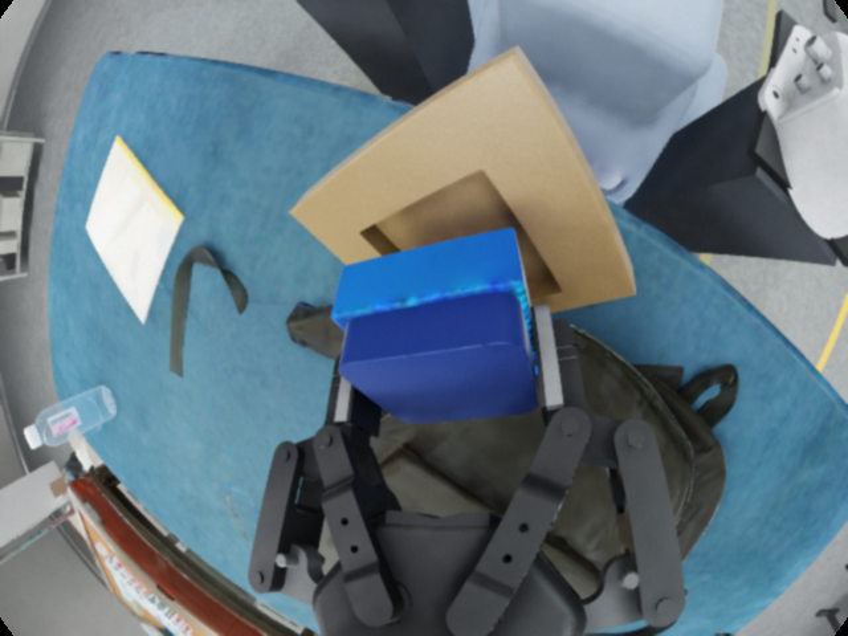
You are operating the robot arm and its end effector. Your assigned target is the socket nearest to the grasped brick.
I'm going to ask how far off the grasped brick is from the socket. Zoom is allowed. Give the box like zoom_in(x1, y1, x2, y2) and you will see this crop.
zoom_in(300, 40, 720, 460)
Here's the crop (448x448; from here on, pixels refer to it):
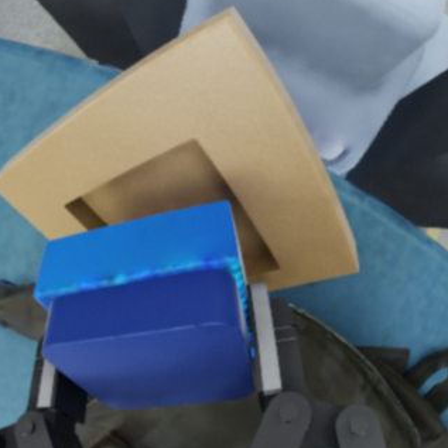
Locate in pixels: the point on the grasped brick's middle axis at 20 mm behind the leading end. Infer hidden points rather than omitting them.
(159, 322)
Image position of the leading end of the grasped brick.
(159, 276)
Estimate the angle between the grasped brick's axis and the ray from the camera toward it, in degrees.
53
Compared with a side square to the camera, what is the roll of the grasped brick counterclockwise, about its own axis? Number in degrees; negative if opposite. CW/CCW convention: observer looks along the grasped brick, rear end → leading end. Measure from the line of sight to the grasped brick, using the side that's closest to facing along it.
18
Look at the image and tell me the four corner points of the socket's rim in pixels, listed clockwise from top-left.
(63, 205), (194, 137), (281, 268), (156, 298)
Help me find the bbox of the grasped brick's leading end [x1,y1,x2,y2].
[45, 197, 251, 328]
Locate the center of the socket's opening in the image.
(171, 235)
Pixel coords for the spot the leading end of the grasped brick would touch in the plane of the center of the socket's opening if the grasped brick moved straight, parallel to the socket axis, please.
(173, 235)
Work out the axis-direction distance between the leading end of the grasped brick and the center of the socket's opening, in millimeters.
22.4
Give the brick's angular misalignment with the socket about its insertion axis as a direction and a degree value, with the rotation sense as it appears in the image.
clockwise 19 deg
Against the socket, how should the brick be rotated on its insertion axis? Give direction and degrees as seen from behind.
Anticlockwise 19°
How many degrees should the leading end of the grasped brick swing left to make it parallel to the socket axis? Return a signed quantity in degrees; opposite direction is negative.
-14
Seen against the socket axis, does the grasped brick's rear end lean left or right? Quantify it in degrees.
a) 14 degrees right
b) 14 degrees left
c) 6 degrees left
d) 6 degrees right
a
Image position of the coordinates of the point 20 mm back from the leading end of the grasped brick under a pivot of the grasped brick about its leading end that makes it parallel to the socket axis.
(145, 320)
